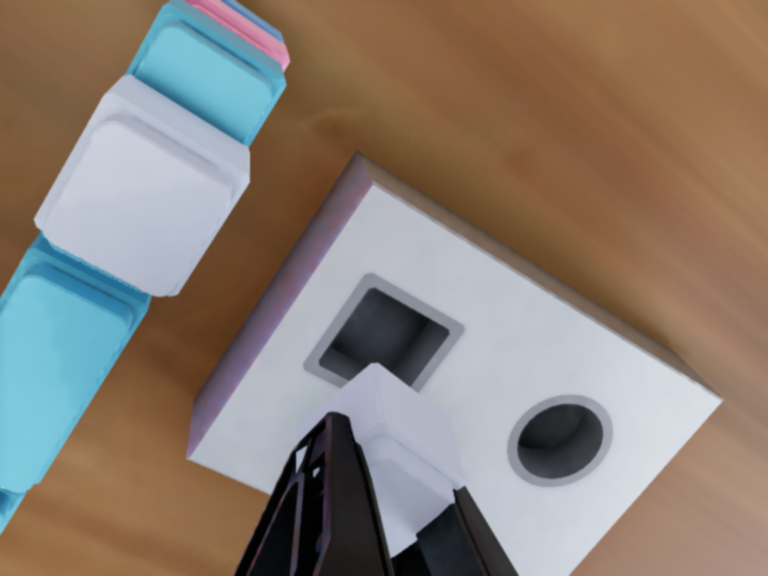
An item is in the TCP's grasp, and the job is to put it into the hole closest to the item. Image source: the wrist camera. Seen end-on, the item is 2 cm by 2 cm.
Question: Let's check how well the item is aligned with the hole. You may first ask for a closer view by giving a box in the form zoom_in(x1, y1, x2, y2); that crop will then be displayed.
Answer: zoom_in(140, 186, 530, 576)
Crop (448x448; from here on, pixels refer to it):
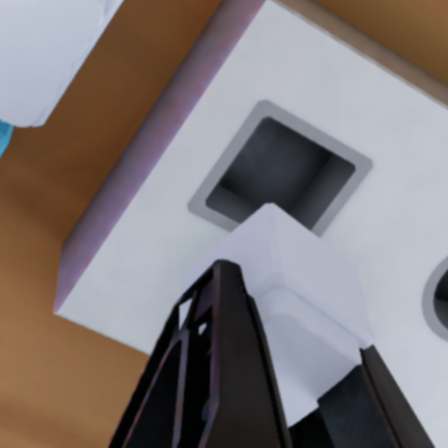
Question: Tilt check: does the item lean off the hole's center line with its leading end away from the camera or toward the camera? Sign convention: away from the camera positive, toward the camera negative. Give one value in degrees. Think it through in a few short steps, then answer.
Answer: If it were straight, the item would be seen about 34° from end-on
It's seen about 42° from end-on
Its back end leans 42 - 34 = 8° away from the camera, so its leading end points toward the camera
Final answer: -8
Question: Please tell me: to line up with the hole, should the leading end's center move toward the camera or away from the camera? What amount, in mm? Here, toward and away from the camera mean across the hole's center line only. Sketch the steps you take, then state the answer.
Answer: Leading end at (269, 272), hole at (280, 185)
Gap along the axis ≈ 32.2 mm
Pushed straight in, it lands at (244, 177)
Its miss has a component of 18.4 px toward the camera
Scale that way ≈ 4.69 px/mm
Offset = 18.4 / 4.69 = 3.9 mm
Final answer: away, 3.9 mm
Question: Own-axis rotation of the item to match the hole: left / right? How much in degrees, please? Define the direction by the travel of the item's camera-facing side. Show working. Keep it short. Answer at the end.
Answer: Across its leading end, its midline runs from (224, 309) to (316, 234)
Matched to the hole, that would run from (233, 314) to (307, 229)
So it's rolled about 10° right
Final answer: left, 10°
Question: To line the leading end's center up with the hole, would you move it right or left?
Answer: right
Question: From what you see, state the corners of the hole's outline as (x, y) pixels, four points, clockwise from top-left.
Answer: (265, 114), (358, 166), (295, 251), (202, 204)
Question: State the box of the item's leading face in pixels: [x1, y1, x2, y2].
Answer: [176, 198, 360, 339]
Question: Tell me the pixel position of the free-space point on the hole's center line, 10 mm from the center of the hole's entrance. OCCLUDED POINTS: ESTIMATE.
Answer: (289, 211)
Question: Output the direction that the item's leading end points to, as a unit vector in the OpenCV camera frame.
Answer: [-0.08, -0.52, 0.85]
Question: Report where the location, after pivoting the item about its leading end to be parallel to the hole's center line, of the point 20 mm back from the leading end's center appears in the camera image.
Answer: (290, 355)
